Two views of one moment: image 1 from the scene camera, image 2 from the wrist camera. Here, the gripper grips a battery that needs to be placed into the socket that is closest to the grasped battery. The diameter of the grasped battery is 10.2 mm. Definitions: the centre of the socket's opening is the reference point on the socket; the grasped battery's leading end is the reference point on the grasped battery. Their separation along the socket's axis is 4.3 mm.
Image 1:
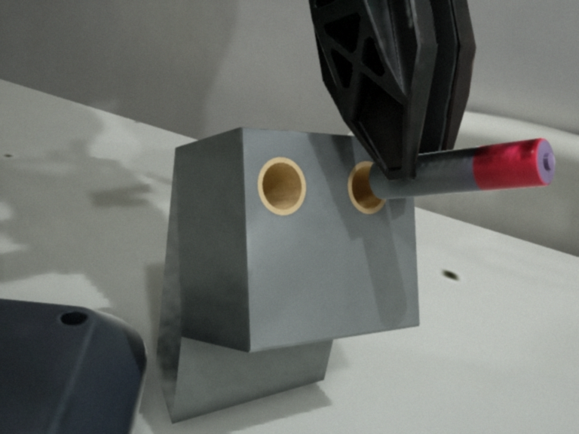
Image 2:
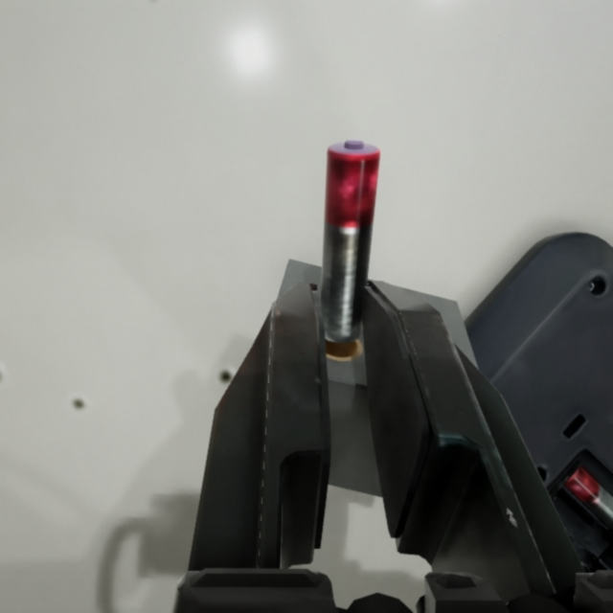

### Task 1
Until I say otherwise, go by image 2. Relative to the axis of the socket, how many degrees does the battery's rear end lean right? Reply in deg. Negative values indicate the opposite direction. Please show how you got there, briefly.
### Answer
Leading end at (340, 332)
30 mm back along its center line: (349, 213)
If it were straight, that would be at (378, 218)
The difference has a component of 29.5 px left
At about 4.86 px/mm, that's 29.5 / 4.86 = 6.1 mm
Its rear end leans asin(6.1 / 30) = 12° that way, so its leading end points right
Answer: -12
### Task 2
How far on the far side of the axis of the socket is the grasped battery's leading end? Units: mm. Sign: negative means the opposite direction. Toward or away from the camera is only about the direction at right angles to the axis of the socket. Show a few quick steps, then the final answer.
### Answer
Image 2: leading end at (340, 332), socket at (335, 342)
Image 1: leading end at (378, 179), socket at (368, 187)
Let g be the gap along the axis, d the offset away from image 2's camera, and s the offset to the right in image 2
s ≈ 0.4 mm
In image 2 it looks 2.6 mm out along the axis: 0.81 g + 0.58 d = 2.6
In image 1 it looks -1.6 mm across the axis (down is positive): 0.97 d - 0.24 s = -1.6
Solving: g = 4.3 mm, d = -1.6 mm
Answer: -1.6
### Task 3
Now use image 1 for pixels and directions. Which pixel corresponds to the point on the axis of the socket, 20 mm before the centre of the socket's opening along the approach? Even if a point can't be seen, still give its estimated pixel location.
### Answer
(424, 180)
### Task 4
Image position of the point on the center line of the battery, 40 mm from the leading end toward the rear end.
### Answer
(531, 163)
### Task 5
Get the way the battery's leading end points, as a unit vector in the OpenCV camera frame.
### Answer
[-0.73, 0.05, 0.69]
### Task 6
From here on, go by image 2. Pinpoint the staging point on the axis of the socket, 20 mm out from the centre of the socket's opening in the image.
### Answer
(358, 273)
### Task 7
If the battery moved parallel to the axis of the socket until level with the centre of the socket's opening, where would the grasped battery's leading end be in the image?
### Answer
(335, 346)
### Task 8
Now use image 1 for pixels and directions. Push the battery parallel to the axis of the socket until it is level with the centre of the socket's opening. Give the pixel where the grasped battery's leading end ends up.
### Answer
(367, 181)
